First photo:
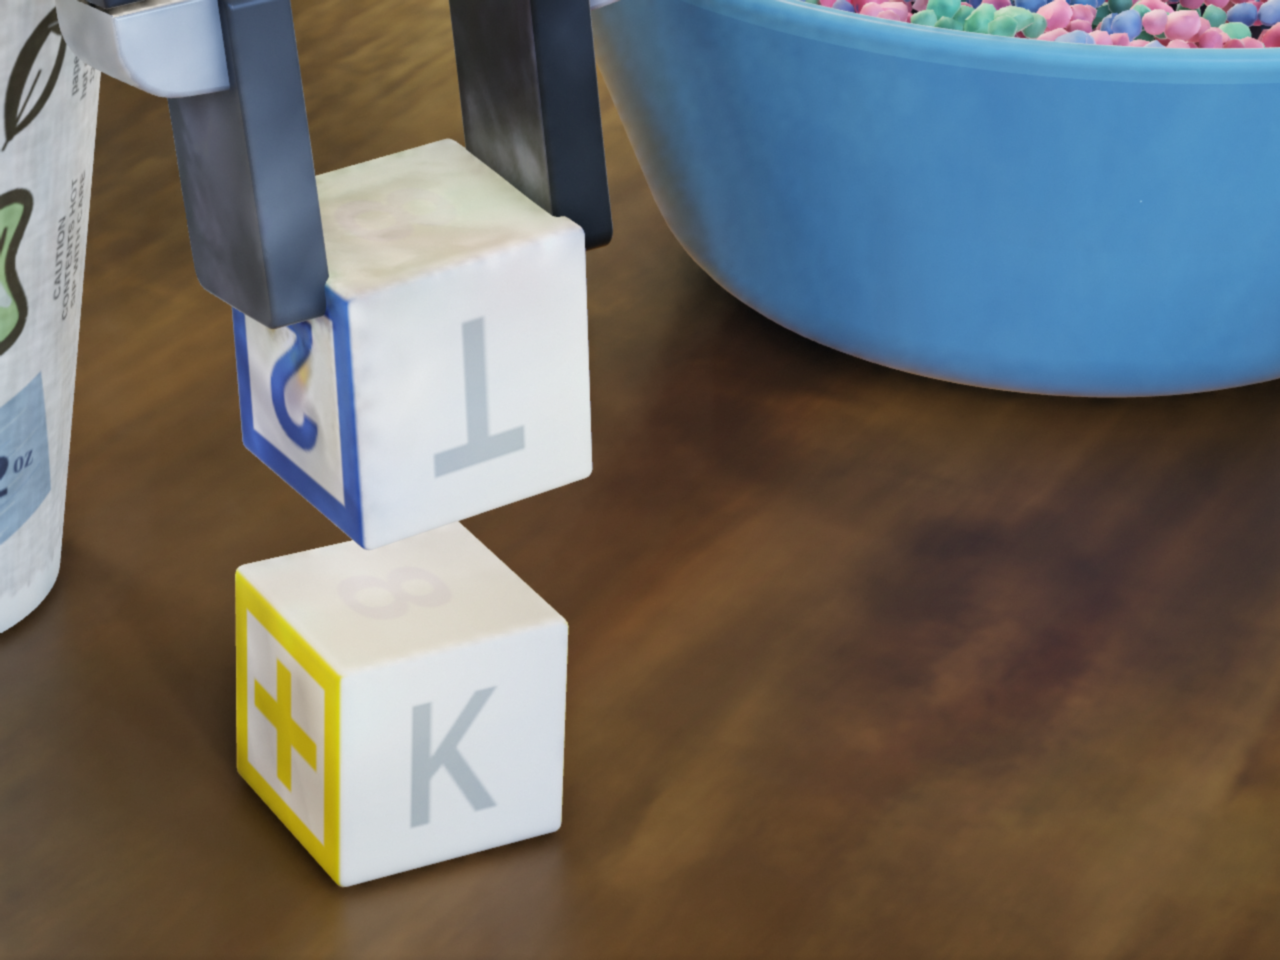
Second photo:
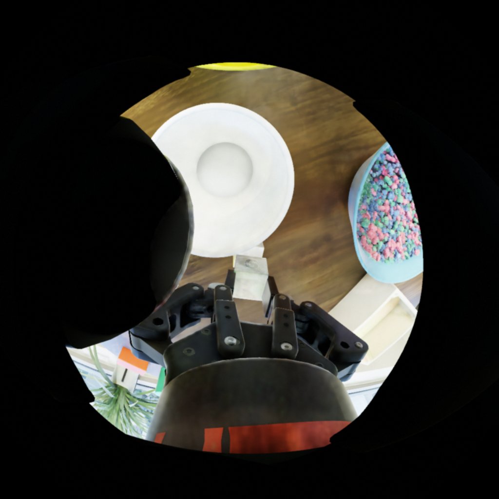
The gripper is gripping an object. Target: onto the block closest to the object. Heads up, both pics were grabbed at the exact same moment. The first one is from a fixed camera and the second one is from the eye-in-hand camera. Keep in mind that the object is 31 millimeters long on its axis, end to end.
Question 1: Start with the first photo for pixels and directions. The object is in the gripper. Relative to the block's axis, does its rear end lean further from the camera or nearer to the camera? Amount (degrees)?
2 deg nearer
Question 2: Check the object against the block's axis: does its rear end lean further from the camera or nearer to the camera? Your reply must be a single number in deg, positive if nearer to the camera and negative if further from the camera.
2
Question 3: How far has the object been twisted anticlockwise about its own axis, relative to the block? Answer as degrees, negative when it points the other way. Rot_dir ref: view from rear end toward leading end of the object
3
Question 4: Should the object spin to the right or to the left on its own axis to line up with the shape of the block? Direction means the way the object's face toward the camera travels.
left
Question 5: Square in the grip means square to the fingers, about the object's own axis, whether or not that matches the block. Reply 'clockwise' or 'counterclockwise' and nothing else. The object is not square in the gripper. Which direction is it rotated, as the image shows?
counterclockwise
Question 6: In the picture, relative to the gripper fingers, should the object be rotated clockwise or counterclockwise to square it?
It should be rotated clockwise.
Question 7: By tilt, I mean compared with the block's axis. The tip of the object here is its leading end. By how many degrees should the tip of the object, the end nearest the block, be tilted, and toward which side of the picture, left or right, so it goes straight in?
4° to the left
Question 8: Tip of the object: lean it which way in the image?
Left
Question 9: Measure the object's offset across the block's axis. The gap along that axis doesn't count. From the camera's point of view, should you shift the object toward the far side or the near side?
The far side
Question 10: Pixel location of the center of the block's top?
(400, 591)
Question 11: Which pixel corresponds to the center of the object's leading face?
(416, 463)
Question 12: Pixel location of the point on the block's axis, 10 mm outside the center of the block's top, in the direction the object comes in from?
(401, 514)
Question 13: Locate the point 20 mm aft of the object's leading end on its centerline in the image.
(407, 305)
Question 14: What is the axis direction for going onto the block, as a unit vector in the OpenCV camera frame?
[-0.04, 0.89, 0.45]
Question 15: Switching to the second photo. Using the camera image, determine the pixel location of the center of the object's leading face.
(249, 268)
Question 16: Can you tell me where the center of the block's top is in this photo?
(248, 258)
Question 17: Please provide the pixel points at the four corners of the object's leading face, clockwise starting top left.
(236, 253), (266, 257), (261, 282), (233, 279)
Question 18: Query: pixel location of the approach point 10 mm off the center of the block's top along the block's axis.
(248, 262)
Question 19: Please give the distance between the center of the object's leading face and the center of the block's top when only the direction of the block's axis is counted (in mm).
17.7
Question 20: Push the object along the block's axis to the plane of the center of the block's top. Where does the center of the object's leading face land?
(248, 260)
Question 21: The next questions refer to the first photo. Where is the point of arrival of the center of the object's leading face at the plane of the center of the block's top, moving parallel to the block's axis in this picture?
(414, 600)
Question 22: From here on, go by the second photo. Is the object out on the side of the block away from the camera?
Yes
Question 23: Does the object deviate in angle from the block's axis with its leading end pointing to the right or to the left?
right
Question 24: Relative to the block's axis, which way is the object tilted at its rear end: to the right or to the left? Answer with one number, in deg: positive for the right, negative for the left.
-4
